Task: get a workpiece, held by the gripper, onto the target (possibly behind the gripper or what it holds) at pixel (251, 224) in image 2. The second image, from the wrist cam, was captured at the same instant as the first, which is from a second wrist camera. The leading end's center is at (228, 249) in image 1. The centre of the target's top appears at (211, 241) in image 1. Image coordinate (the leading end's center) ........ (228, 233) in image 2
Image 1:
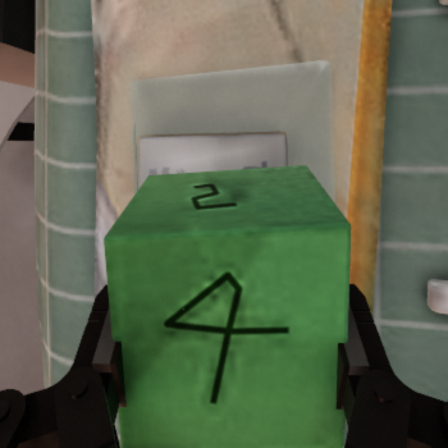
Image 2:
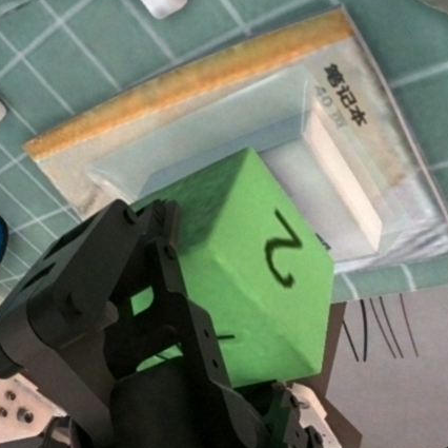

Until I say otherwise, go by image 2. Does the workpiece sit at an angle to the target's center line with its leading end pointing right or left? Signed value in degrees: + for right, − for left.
-0.8
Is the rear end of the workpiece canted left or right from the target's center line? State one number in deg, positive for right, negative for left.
0.8
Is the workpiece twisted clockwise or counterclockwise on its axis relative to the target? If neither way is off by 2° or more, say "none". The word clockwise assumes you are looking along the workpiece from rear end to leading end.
none
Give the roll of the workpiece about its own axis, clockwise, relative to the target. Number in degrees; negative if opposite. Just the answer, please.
1.0
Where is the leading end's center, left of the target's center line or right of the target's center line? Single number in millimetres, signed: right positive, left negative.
-9
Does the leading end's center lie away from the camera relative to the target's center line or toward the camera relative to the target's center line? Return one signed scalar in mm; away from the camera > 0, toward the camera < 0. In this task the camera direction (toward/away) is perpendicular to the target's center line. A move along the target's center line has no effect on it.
-6
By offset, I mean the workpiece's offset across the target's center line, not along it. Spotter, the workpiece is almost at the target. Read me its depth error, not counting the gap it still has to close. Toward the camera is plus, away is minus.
+6 mm
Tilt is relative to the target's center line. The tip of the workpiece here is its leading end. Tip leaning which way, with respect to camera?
Away from the camera.
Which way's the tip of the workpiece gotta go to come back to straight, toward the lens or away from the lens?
Toward
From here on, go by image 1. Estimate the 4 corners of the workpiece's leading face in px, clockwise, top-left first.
(146, 168), (307, 165), (306, 325), (156, 325)
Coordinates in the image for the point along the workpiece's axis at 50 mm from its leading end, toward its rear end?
(227, 320)
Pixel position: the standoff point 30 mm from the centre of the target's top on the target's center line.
(196, 259)
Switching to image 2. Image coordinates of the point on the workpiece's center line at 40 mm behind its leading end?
(204, 294)
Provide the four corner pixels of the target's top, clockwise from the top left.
(123, 196), (304, 126), (392, 254), (217, 287)
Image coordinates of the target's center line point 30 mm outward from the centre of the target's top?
(232, 274)
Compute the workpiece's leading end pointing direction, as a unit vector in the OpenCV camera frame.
[0.20, -0.61, 0.77]
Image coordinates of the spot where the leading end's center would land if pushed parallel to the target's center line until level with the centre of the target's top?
(238, 209)
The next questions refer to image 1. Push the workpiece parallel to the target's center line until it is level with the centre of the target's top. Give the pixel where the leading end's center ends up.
(233, 241)
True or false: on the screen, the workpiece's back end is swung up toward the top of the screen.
False
